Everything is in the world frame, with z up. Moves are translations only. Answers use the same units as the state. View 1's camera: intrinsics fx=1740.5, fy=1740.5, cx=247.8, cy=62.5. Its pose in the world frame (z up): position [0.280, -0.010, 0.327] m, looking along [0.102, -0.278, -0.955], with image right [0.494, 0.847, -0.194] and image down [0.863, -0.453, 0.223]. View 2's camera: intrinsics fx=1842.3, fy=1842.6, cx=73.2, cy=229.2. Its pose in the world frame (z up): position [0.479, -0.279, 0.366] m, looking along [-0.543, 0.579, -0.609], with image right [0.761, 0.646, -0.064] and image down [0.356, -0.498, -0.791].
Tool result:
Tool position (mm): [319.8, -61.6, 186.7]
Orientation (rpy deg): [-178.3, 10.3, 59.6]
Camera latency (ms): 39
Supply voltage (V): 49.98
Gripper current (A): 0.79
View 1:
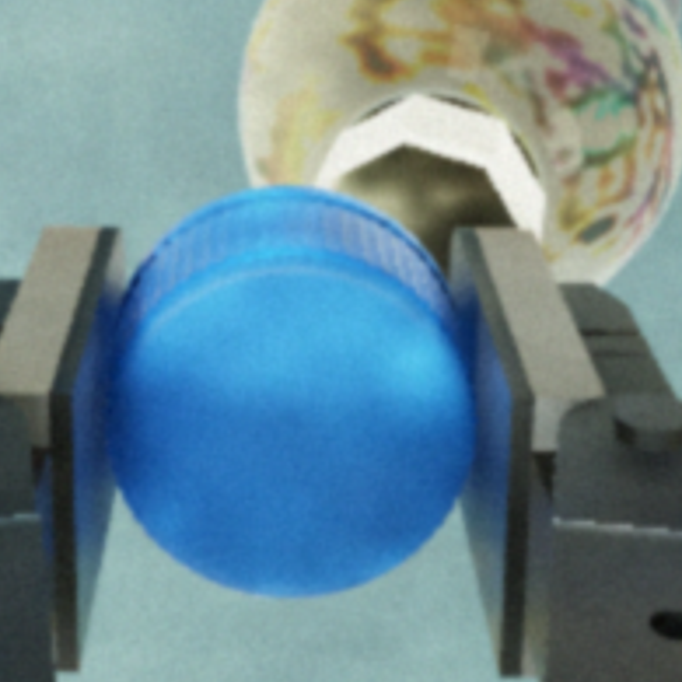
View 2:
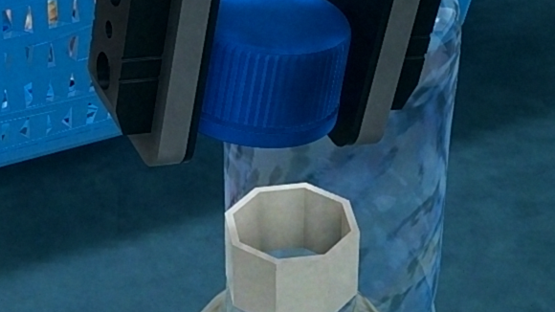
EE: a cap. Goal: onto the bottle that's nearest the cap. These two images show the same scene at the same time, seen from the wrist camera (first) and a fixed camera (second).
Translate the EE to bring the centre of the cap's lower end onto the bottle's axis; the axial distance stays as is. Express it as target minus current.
[3.9, 7.5, 0.0]
